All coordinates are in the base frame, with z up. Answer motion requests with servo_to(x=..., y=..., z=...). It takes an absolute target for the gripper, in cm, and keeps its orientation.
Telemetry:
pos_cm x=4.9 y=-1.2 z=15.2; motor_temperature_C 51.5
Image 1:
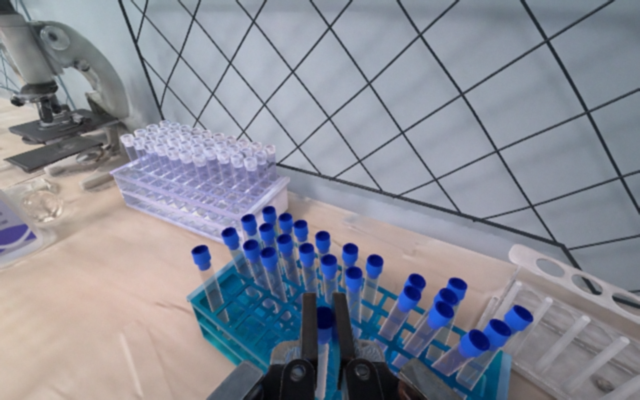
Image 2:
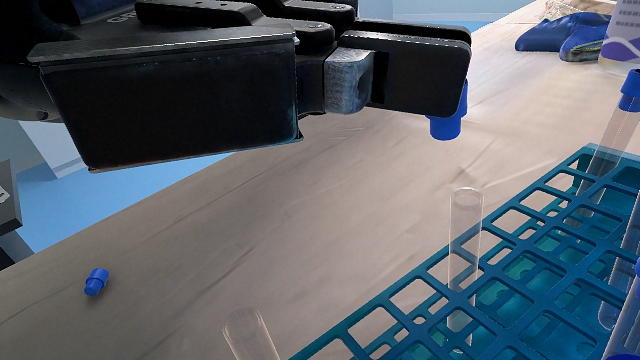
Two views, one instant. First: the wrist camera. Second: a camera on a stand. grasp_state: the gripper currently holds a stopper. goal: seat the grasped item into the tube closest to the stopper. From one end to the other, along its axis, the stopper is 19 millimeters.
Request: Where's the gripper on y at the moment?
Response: -1.2 cm

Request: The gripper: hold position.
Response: servo_to(x=4.9, y=-1.2, z=15.2)

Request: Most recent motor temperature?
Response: 51.5 C
